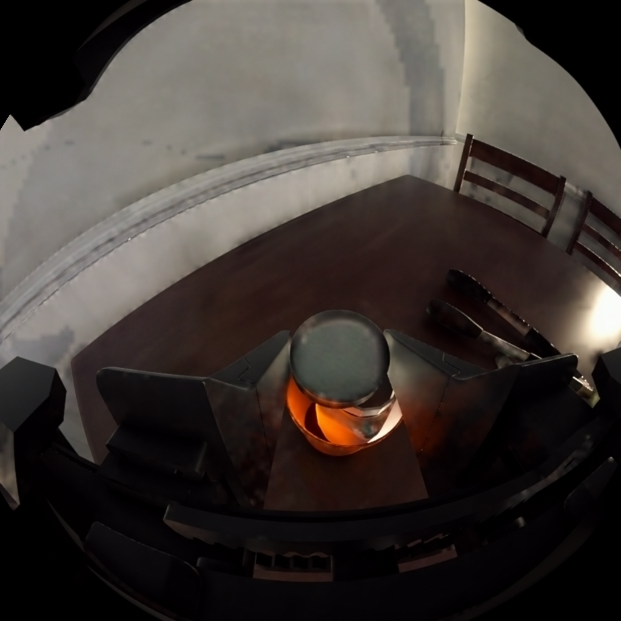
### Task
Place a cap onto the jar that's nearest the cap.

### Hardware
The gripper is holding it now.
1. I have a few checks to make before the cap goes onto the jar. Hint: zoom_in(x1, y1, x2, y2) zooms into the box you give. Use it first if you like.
zoom_in(230, 290, 430, 490)
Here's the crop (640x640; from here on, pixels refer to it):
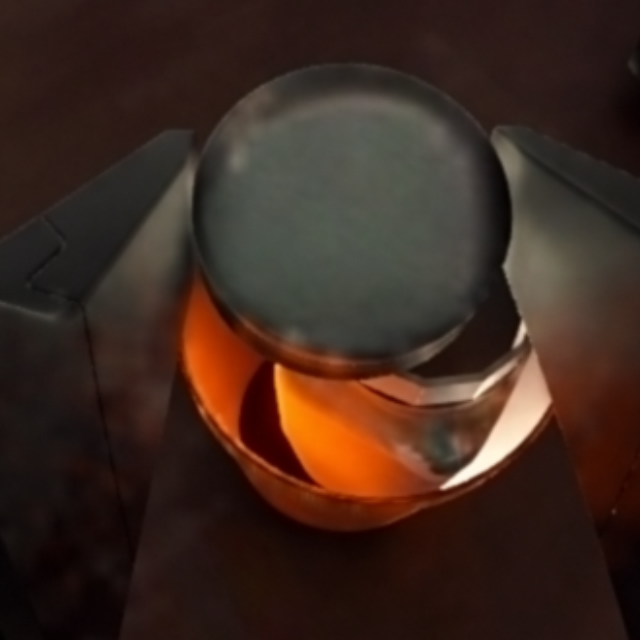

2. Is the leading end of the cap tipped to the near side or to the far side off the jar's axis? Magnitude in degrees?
7.6 deg to the far side

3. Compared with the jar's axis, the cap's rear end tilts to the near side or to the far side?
near side

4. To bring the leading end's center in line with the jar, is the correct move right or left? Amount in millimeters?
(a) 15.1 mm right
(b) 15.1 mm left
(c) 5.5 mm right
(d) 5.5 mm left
a

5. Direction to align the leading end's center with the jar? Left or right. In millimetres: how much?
15.1 mm right

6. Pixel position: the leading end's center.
(345, 234)

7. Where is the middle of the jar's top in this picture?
(437, 282)

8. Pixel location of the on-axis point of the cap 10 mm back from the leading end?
(353, 206)

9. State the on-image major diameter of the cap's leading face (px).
297

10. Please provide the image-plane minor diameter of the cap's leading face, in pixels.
274

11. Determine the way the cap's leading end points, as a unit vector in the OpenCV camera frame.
[0.00, 0.56, 0.83]

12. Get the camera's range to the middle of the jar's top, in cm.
12.8 cm

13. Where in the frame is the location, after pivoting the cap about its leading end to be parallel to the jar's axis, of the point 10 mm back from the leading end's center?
(351, 196)

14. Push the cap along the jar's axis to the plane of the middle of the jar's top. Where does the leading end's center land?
(338, 285)
